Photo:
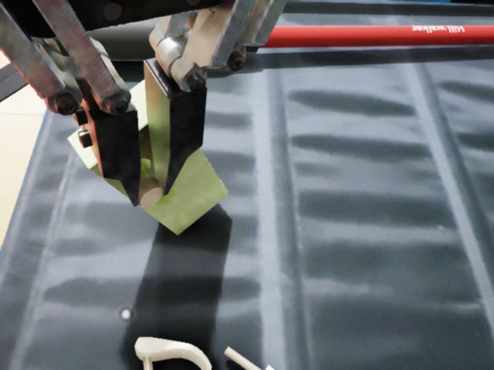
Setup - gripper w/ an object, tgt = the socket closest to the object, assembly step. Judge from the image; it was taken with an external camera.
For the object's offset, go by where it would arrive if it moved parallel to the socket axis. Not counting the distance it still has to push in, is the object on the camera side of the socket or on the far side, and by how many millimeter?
On the far side, 3.5 mm.
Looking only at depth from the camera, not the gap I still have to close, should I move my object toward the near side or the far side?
Toward the near side.
